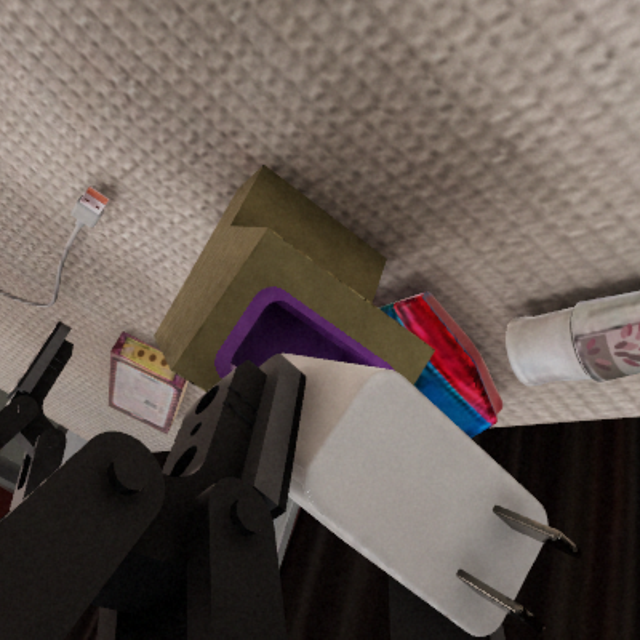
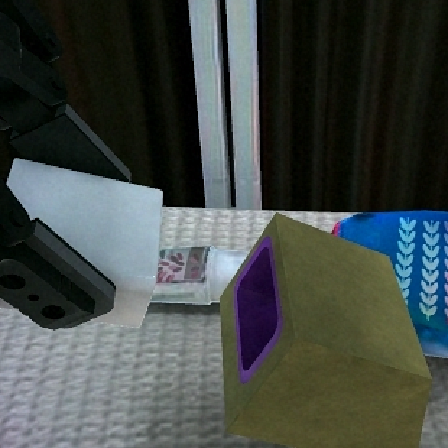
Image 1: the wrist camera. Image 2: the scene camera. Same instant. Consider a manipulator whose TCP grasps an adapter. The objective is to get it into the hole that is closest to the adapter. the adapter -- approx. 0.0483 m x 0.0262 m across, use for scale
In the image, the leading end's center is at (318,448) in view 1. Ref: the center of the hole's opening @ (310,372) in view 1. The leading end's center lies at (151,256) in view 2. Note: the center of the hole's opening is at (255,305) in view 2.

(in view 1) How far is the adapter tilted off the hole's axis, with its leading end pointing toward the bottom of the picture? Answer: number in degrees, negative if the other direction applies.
8

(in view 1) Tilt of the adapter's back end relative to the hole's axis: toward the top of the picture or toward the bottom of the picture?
Up

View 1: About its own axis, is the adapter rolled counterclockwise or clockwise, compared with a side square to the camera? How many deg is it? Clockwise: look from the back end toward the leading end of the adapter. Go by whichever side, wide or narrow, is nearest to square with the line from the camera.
13 degrees clockwise

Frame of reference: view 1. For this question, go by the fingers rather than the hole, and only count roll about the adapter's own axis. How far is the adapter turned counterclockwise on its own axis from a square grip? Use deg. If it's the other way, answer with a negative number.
0

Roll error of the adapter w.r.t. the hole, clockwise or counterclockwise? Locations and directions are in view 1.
Clockwise

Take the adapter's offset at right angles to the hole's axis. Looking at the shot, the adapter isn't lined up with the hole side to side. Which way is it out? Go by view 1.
Left

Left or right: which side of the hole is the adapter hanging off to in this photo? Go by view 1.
left

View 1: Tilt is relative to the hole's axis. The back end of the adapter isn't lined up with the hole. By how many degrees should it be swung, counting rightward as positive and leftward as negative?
-5°

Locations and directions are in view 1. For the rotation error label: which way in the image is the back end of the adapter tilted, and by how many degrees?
Right, 5°

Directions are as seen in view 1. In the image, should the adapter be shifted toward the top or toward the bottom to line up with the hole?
Toward the top
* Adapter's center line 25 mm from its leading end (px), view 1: (368,472)
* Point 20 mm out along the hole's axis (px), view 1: (333,387)
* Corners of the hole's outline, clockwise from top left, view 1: (274,293), (390,375), (345,446), (223,369)
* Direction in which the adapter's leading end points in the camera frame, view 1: [-0.38, 0.09, 0.92]
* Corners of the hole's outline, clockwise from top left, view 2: (267,241), (279,327), (243,377), (236,288)
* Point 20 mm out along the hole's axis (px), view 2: (209,291)
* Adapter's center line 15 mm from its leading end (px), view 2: (106,248)
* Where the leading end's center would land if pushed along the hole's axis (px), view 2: (274,296)
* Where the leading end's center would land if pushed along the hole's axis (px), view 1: (266,395)
